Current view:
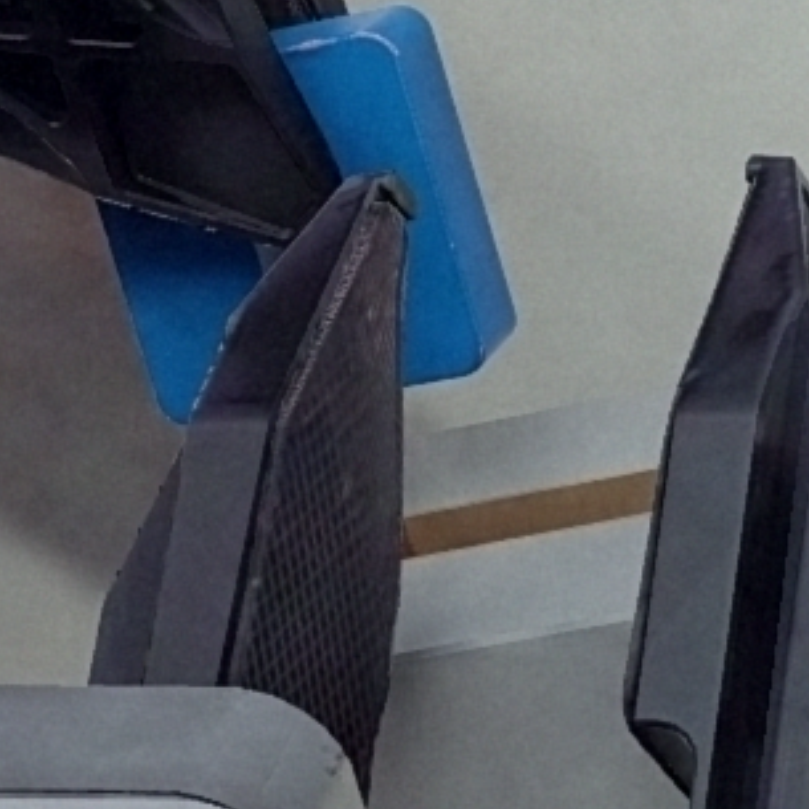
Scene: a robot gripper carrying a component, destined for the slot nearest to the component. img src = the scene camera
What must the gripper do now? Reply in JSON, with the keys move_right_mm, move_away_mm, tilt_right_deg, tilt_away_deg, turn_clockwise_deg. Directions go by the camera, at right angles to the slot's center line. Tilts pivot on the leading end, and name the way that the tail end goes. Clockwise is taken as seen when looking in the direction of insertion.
{"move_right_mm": 13.5, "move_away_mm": -10.4, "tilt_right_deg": -3, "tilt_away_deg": -3, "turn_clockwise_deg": 0}
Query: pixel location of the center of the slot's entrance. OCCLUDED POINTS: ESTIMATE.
x=551, y=509
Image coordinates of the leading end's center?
x=344, y=385
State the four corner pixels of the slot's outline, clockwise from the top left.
x=402, y=518, x=737, y=452, x=708, y=501, x=366, y=567
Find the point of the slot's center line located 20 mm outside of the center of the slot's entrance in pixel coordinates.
x=480, y=305
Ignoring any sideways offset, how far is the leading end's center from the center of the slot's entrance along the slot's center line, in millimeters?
14 mm
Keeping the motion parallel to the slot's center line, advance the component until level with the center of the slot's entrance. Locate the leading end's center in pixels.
x=395, y=525
